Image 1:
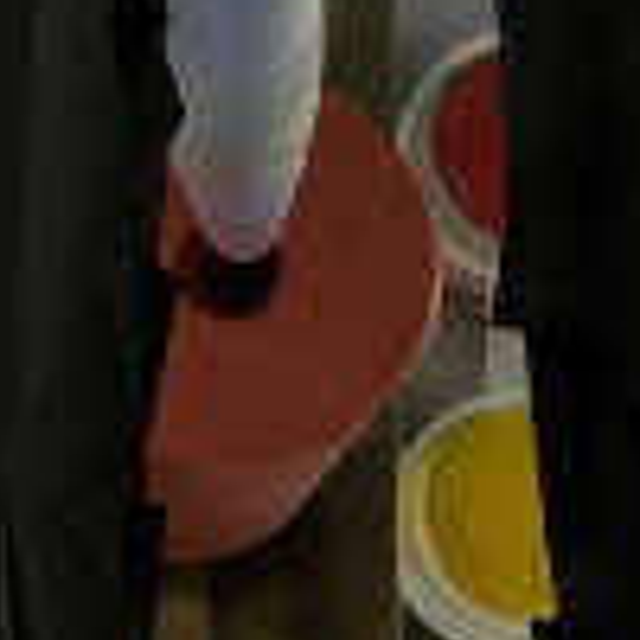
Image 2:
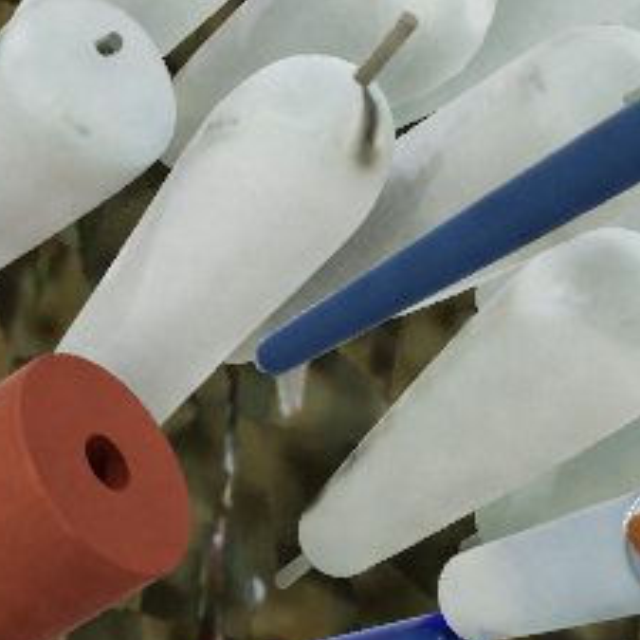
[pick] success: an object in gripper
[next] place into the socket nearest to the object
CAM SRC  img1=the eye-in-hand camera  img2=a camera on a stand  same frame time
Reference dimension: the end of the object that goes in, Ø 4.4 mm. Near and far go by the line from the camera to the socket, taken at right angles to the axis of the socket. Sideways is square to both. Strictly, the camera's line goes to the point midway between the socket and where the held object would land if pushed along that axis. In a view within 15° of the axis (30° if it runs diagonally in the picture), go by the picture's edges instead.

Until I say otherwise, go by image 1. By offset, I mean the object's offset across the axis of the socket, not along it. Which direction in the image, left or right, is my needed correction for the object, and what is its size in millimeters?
Left, 1.9 mm

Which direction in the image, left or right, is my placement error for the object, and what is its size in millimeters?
Right, 1.9 mm

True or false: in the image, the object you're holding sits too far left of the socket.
False

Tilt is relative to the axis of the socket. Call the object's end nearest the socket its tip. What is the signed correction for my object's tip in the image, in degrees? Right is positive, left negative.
3°

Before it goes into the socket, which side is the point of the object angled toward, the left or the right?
It's angled toward the left.

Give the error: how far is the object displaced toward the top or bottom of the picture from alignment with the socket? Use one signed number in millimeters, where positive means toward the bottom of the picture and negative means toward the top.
-1.6 mm

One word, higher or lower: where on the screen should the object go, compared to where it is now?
lower

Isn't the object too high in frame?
Yes

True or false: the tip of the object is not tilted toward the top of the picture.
True

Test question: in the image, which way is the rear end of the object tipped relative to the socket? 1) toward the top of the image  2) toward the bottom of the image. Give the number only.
1

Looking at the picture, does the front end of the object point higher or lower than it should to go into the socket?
lower
